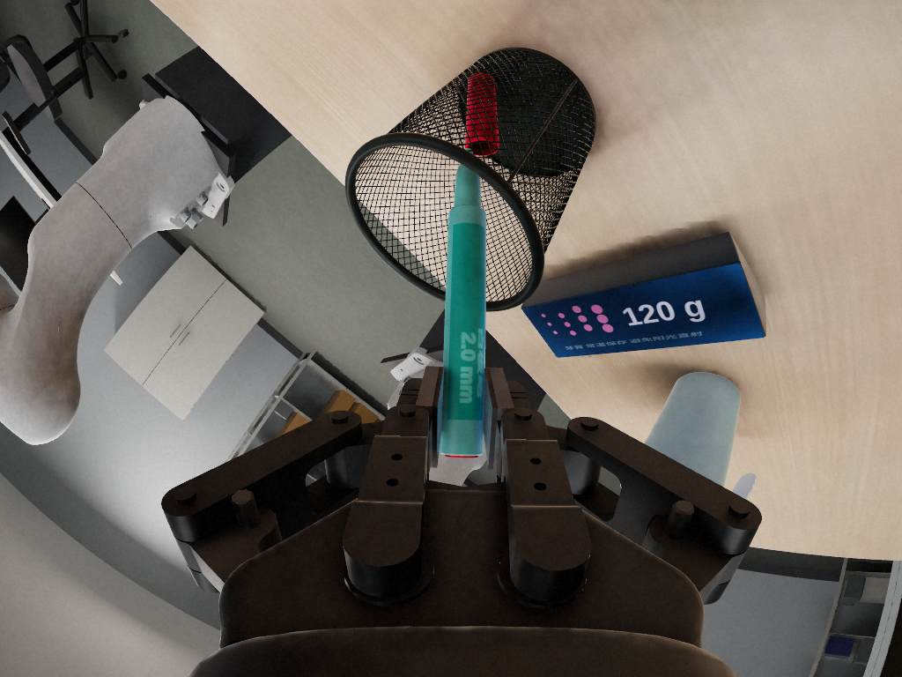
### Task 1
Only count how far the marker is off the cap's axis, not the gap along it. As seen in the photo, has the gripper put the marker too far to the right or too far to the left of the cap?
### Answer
It has put it too far to the left.
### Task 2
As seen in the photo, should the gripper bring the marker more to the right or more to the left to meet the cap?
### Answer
It should bring it more to the right.
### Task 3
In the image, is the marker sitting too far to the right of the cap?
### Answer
No
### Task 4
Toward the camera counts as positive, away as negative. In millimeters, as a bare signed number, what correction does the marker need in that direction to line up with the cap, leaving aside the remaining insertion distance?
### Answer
-4.7
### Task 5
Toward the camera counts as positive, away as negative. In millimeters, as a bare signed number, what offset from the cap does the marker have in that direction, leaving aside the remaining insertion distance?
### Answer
4.7
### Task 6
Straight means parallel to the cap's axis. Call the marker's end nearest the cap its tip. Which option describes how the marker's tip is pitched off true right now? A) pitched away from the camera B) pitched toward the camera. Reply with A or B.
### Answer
A
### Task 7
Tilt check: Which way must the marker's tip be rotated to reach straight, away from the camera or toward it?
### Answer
The tip must be rotated 7.8° toward the camera.
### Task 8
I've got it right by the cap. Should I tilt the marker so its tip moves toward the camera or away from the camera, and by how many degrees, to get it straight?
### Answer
Tip toward the camera, 7.8°
